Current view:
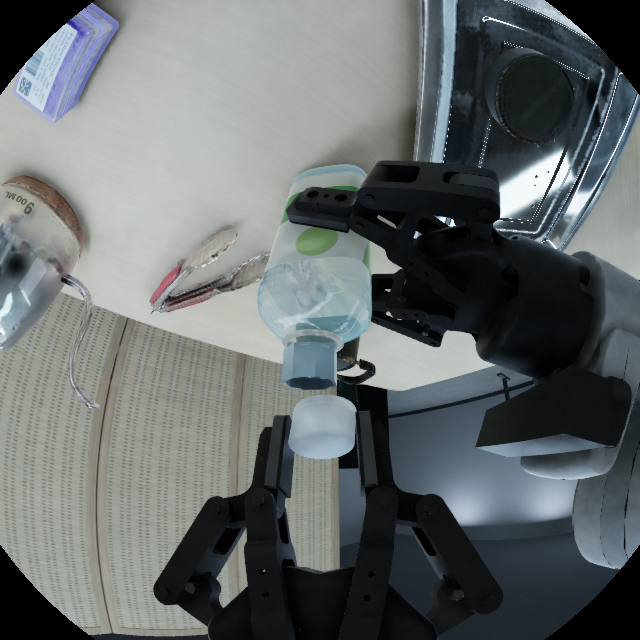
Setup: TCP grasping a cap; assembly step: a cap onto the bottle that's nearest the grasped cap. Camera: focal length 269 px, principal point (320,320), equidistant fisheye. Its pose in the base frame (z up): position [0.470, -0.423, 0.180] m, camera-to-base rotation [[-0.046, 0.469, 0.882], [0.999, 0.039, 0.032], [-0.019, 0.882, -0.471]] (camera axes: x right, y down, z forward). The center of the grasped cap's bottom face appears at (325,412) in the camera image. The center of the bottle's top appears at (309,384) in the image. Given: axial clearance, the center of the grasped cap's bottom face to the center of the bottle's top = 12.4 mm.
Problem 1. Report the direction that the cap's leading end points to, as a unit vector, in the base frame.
[0.40, 0.02, -0.91]
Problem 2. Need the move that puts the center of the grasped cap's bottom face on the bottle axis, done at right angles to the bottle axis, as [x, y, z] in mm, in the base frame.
[-10.4, -8.3, 0.0]
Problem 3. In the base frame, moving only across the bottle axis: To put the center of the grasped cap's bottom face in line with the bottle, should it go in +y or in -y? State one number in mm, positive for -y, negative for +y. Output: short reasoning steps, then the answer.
Move right ≈ -7.9 mm, along [-0.03, 1.00, 0.00]
Move away from the camera ≈ -10.7 mm, along [1.00, 0.03, 0.00]
y: -7.9 × 1.0 + -10.7 × 0.03 = -8.2 mm
Final answer: 8.2
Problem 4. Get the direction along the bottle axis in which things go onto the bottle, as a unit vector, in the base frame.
[0.00, 0.00, -1.00]
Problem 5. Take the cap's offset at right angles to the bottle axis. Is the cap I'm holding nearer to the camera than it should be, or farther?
It's farther than it should be.
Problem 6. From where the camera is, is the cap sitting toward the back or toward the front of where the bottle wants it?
back
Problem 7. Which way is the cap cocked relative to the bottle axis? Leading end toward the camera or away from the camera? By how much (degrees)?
Away, 24 deg
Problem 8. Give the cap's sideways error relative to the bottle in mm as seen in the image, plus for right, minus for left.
+7.9 mm
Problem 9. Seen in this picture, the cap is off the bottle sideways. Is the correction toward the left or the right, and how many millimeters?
Toward the left, 7.9 mm
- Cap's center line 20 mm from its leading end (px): (324,447)
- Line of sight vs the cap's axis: 58 deg
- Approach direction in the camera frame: [0.02, -0.88, 0.47]
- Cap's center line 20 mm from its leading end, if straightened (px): (324,450)
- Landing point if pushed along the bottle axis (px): (325,389)
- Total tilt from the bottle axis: 24 deg
